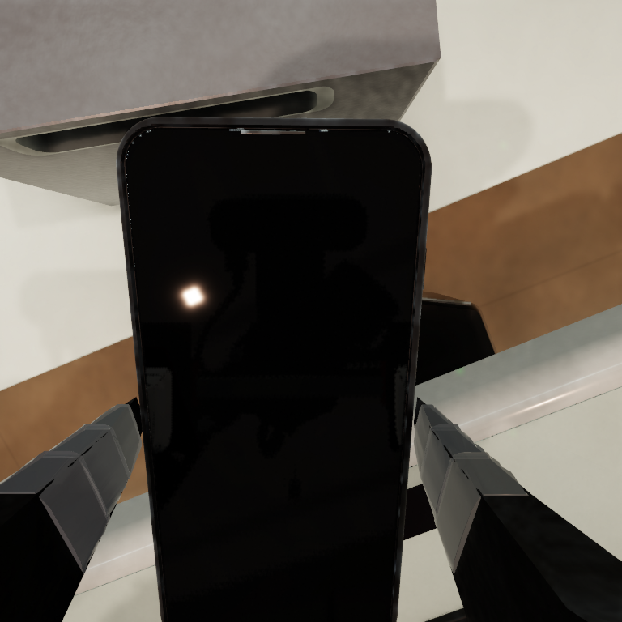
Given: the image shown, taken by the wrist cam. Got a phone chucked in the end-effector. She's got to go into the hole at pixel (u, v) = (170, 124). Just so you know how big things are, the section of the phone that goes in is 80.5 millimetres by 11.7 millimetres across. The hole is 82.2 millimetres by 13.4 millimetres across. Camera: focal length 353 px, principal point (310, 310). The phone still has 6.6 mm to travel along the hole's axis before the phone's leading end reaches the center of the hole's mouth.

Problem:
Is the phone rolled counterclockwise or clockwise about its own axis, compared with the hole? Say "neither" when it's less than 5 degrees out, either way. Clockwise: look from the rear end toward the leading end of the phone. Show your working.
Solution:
Across its leading end, its midline runs from (144, 119) to (405, 122)
Matched to the hole, that would run from (144, 119) to (405, 122)
So it's rolled about 0°
Answer: neither
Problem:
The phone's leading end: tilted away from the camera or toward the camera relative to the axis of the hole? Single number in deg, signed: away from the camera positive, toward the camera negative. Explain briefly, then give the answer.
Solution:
If it were straight, the phone would be seen about 70° from end-on
It's seen about 74° from end-on
Its rear end leans 74 - 70 = 4° away from the camera, so its leading end points toward the camera
Answer: -4
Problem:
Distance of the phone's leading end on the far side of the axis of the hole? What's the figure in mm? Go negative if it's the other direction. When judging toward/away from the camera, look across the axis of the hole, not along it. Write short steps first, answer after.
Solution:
Leading end at (274, 120), hole at (170, 124)
Gap along the axis ≈ 6.6 mm
Pushed straight in, it lands at (270, 93)
Its miss has a component of 22.6 px toward the camera
Scale that way ≈ 1.68 px/mm
Offset = 22.6 / 1.68 = 13.5 mm
Answer: -13.5
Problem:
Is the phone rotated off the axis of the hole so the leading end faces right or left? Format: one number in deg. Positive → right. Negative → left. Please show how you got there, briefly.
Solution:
Leading end at (274, 120)
50 mm back along its center line: (276, 312)
If it were straight, that would be at (304, 312)
The difference has a component of 26.0 px left
At about 3.56 px/mm, that's 26.0 / 3.56 = 7.3 mm
Its rear end leans asin(7.3 / 50) = 8° that way, so its leading end points right
Answer: 8
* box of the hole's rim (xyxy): [21, 91, 317, 152]
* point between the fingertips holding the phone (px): (277, 414)
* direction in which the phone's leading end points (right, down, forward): [0.01, -0.98, -0.20]
